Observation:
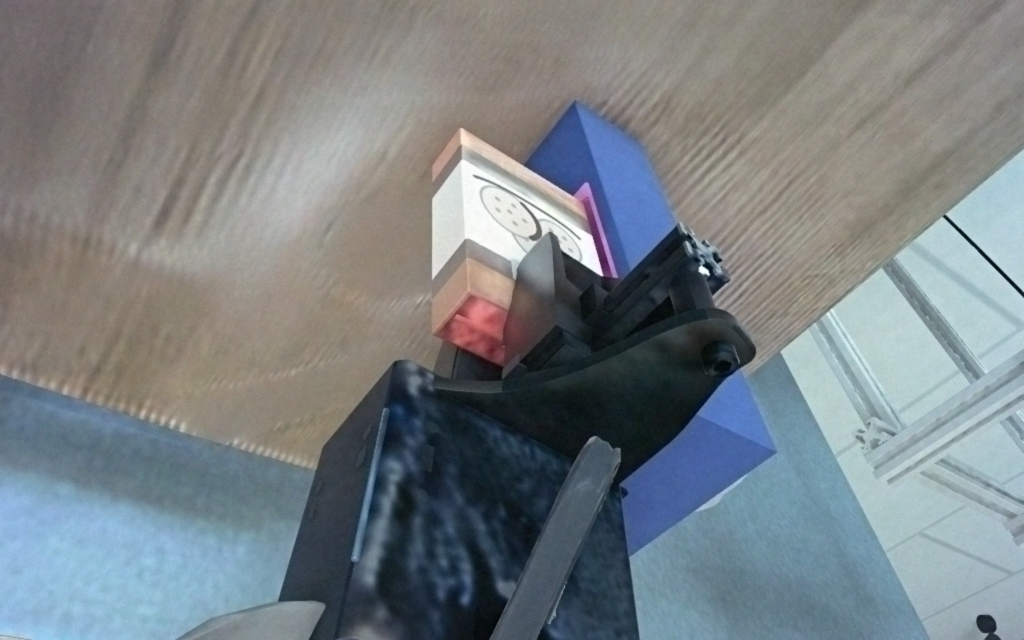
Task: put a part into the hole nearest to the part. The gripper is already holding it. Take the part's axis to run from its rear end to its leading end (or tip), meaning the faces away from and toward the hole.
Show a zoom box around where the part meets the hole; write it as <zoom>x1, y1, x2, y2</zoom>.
<zoom>380, 120, 800, 540</zoom>
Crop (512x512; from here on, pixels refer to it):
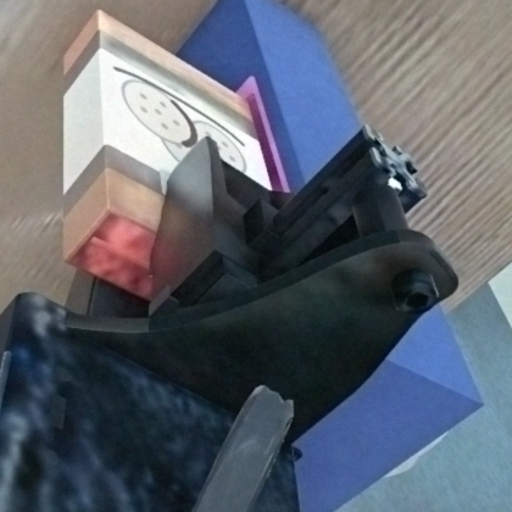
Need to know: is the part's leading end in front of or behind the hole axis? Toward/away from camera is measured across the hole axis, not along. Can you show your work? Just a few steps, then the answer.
Leading end at [251, 210], hole at [254, 211]
Gap along the axis ≈ 2.3 mm
Pushed straight in, it lands at [259, 214]
Its miss has a component of 5.1 px toward the viewer
Scale that way ≈ 2.2 px/mm
Offset = 5.1 / 2.2 = 2.3 mm
Final answer: In front
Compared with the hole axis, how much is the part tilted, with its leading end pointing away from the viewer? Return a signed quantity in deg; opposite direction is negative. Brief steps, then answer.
If it were straight, the part would be seen about 59° from end-on
It's seen about 60° from end-on
Its rear end leans 60 - 59 = 1° away from the viewer, so its leading end points toward the viewer
Final answer: -1
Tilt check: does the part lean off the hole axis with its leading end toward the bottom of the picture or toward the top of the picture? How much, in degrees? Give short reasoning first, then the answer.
Leading end at [251, 210]
30 mm back along its center line: [146, 152]
If it were straight, that would be at [145, 154]
The difference has a component of 2.1 px toward the top of the picture
At about 4.62 px/mm, that's 2.1 / 4.62 = 0.5 mm
Its rear end leans asin(0.5 / 30) = 1° that way, so its leading end points toward the bottom of the picture
Final answer: 1 degree down
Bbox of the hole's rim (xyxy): [207, 89, 319, 366]
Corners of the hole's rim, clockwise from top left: [253, 89], [319, 309], [255, 366], [207, 142]
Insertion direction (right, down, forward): [0.81, 0.38, 0.44]
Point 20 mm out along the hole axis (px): [186, 176]
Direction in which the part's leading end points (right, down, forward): [0.80, 0.40, 0.44]
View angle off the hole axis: 59 degrees
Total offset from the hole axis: 2.3 mm
